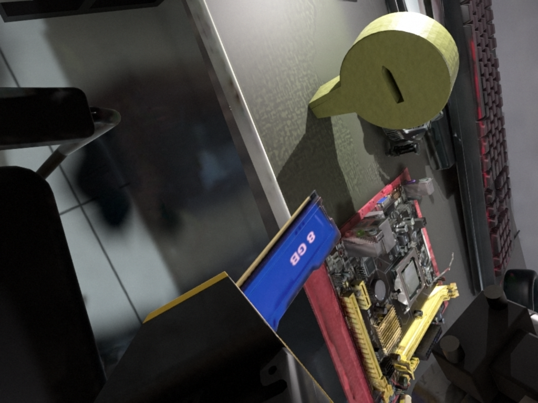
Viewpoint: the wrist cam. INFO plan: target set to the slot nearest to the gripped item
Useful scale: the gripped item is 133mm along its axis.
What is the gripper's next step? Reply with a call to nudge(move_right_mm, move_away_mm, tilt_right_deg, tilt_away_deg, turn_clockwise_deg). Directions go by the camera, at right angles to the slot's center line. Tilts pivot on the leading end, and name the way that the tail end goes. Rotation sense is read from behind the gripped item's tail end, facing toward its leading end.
nudge(0.2, 0.0, 8, 3, 0)
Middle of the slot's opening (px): (391, 84)
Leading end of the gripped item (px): (326, 212)
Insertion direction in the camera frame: [0.45, -0.70, 0.55]
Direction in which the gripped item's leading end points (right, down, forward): [0.55, -0.60, 0.57]
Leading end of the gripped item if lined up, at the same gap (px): (326, 213)
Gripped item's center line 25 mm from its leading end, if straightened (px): (309, 246)
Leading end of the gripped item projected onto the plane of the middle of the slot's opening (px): (391, 84)
